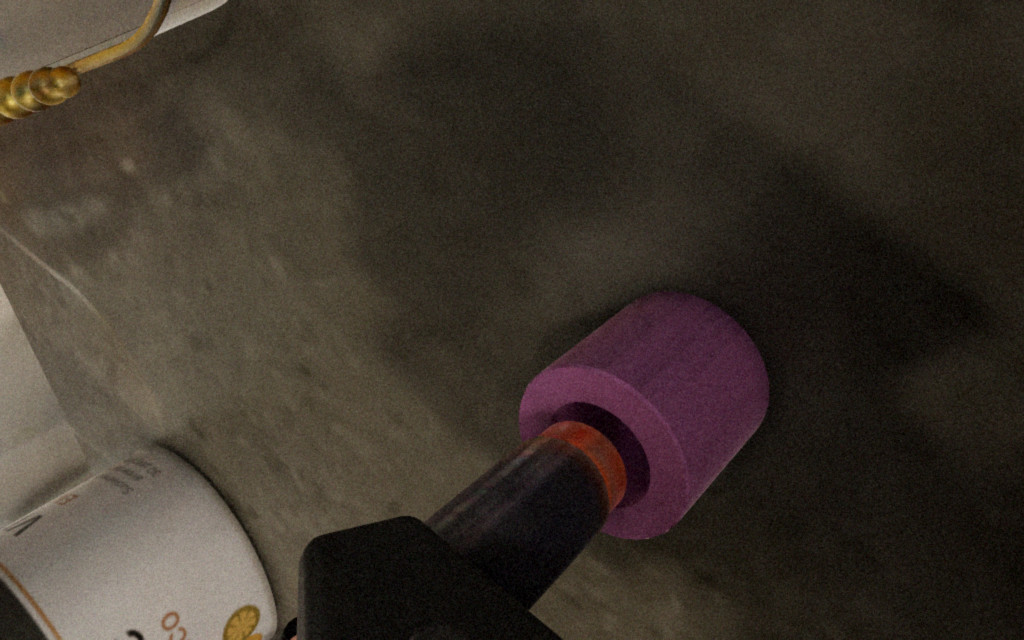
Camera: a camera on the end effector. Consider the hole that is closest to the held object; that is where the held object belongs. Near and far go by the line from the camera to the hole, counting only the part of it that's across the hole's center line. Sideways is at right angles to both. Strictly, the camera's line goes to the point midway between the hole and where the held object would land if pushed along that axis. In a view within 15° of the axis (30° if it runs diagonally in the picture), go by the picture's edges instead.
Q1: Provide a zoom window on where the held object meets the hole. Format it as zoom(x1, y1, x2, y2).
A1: zoom(380, 290, 730, 640)
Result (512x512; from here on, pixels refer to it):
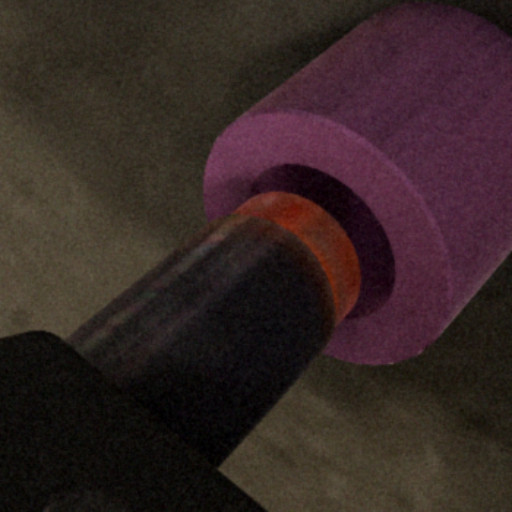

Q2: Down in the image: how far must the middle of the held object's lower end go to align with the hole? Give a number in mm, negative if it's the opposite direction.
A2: 0.4

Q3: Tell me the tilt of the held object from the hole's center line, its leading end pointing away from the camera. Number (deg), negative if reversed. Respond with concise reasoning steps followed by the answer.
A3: Leading end at x=295, y=258
20 mm back along its center line: x=198, y=349
If it were straight, that would be at x=183, y=363
The difference has a component of 18.2 px closer to the camera
At about 5.7 px/mm, that's 18.2 / 5.7 = 3.2 mm
Its back end leans asin(3.2 / 20) = 9° that way, so its leading end points farther from the camera
Final answer: 9
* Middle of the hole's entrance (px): x=317, y=242
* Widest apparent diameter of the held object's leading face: 151 px
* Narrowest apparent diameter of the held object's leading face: 113 px
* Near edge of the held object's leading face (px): x=337, y=217
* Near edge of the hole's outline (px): x=362, y=199
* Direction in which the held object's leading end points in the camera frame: [0.54, -0.32, 0.78]
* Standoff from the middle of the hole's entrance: 3.7 mm
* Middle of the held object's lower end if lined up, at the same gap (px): x=299, y=259
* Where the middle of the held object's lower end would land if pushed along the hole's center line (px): x=313, y=241
